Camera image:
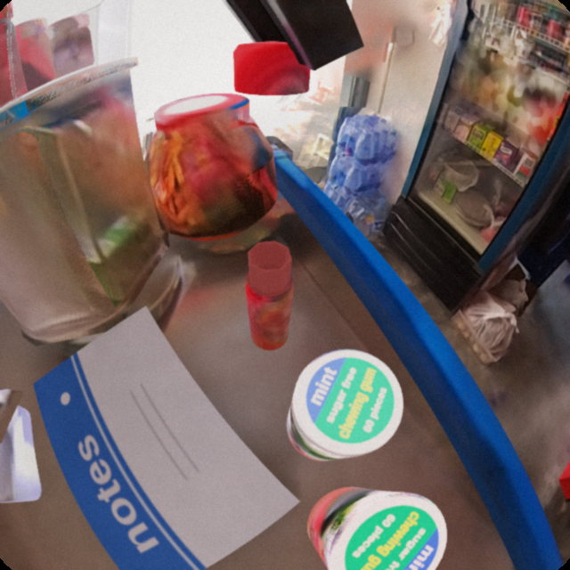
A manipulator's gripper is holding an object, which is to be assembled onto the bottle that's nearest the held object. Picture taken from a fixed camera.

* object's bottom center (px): (271, 89)
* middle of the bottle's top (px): (269, 255)
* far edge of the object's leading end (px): (271, 83)
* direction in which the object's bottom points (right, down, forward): [-0.04, 0.62, 0.78]
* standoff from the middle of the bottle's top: 81.0 mm
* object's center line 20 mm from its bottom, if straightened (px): (273, 42)
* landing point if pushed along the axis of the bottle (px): (269, 238)
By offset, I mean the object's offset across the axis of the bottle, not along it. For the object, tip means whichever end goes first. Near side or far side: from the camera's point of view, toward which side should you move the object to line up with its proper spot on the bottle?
Near side
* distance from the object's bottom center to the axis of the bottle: 13.5 mm
